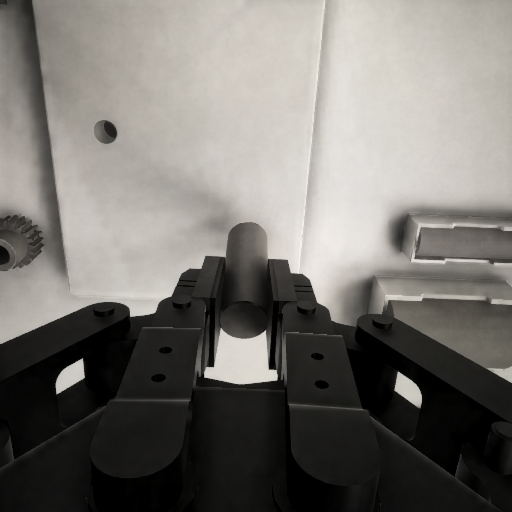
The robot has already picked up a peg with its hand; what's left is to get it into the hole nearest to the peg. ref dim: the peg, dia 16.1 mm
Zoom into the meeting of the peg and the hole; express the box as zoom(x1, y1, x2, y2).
zoom(180, 160, 350, 330)
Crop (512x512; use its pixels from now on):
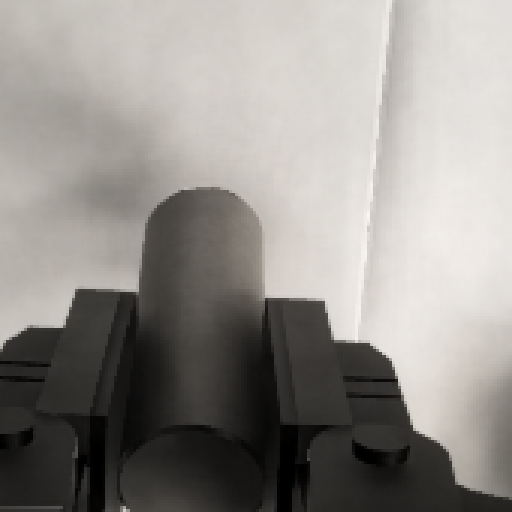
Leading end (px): [203, 237]
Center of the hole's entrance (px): [203, 241]
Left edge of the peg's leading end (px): [144, 235]
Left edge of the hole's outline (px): [145, 240]
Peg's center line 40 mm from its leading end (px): [194, 429]
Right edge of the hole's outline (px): [261, 242]
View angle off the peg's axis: 32.1°
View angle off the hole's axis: 21.6°
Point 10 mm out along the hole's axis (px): [203, 267]
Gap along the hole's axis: 14.0 mm
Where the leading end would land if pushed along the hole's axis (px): [204, 201]
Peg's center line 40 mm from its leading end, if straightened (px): [200, 372]

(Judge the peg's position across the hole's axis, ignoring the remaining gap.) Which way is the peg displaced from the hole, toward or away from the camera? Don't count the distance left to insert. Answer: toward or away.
toward

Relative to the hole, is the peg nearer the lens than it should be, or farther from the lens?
Nearer

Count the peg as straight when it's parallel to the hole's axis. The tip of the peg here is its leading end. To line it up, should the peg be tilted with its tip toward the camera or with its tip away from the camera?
Tilt it 10.6° with its tip away from the camera.

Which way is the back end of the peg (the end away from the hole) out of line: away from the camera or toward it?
Away from the camera
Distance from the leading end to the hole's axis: 6.1 mm
